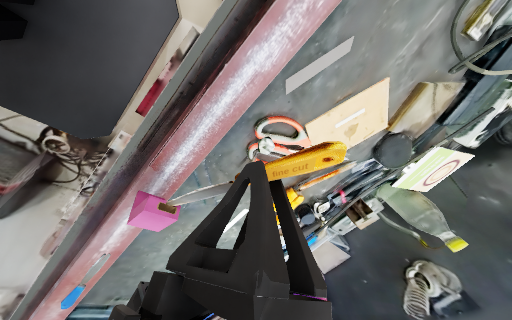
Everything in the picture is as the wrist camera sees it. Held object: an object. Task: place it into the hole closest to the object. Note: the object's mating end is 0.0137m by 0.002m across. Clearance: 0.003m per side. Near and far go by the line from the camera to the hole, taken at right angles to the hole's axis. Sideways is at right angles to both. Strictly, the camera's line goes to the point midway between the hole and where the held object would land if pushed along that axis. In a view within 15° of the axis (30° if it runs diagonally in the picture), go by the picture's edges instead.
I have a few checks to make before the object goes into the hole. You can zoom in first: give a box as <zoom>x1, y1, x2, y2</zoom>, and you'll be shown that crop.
<zoom>120, 140, 220, 240</zoom>
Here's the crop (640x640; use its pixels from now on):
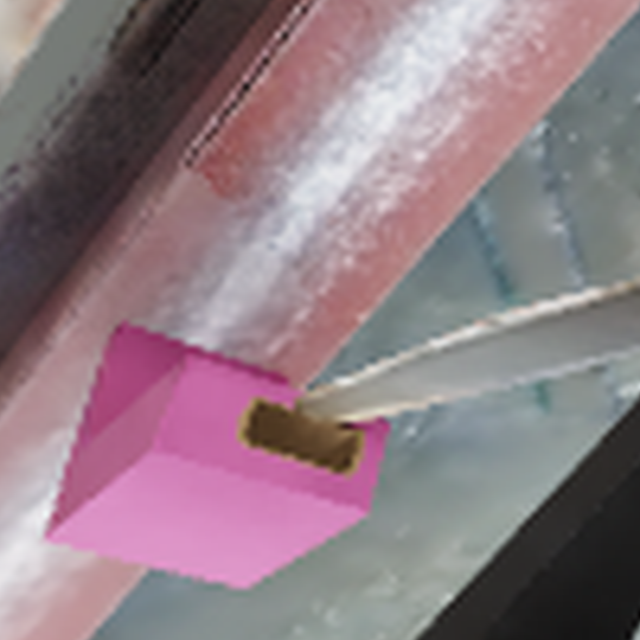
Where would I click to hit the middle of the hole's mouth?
x=303, y=437
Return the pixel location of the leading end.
x=306, y=412
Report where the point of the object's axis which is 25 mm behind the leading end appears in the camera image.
x=387, y=388
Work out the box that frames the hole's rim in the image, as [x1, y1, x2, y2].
[240, 398, 361, 474]
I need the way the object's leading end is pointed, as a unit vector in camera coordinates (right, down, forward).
[-0.79, 0.29, 0.54]
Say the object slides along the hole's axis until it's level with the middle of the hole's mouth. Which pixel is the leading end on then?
x=299, y=417
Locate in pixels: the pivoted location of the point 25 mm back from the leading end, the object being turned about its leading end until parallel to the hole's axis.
x=377, y=360
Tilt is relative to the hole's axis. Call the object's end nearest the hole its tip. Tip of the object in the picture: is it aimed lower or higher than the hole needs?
higher
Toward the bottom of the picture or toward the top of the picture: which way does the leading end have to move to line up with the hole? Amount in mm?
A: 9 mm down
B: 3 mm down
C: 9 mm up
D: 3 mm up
B
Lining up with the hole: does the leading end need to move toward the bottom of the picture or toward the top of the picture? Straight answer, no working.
down
